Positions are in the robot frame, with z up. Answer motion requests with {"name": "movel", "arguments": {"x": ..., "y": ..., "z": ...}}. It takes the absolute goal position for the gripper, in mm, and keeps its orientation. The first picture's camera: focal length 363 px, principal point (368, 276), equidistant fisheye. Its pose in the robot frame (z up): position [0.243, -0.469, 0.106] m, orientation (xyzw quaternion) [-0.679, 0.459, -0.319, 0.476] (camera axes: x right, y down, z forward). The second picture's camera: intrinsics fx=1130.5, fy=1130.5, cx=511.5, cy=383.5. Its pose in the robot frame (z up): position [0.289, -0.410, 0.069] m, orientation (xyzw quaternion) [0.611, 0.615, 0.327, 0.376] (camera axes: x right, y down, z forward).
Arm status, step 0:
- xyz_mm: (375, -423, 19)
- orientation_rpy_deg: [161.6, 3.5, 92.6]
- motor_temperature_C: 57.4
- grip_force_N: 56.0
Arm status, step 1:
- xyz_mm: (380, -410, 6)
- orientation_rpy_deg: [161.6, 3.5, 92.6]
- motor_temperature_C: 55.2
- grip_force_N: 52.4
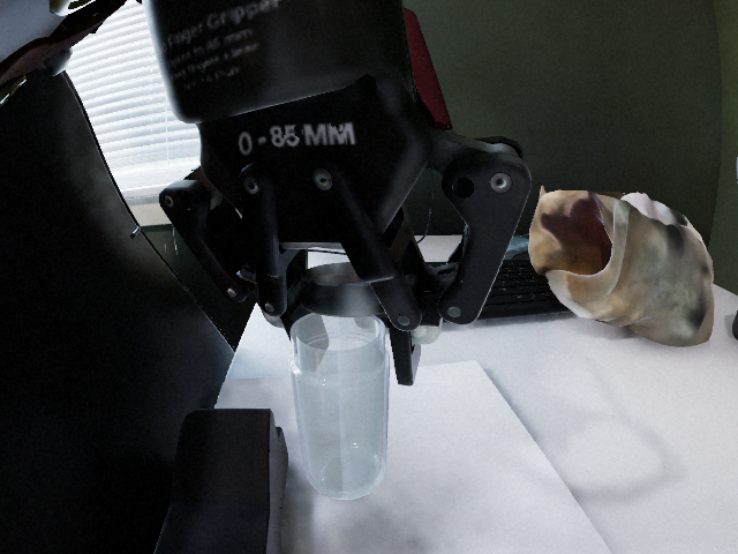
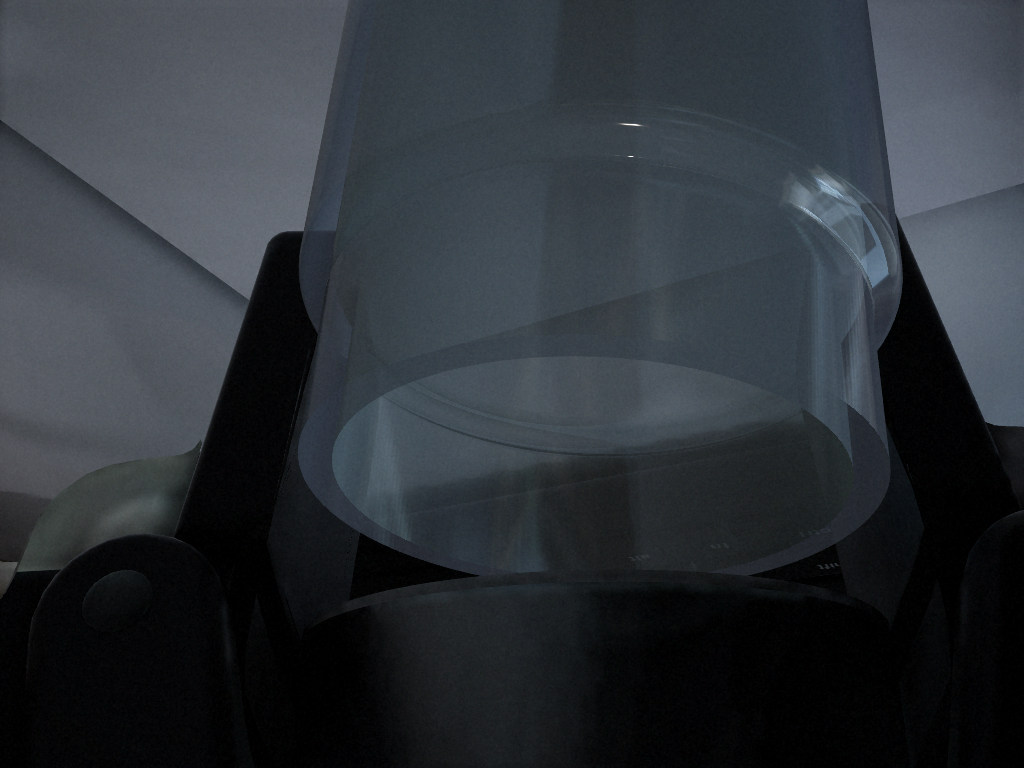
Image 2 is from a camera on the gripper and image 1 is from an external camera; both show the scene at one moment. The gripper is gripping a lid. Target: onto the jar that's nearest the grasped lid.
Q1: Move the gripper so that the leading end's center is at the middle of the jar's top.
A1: {"name": "movel", "arguments": {"x": 362, "y": -411, "z": 1}}
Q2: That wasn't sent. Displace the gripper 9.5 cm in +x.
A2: {"name": "movel", "arguments": {"x": 475, "y": -410, "z": 6}}
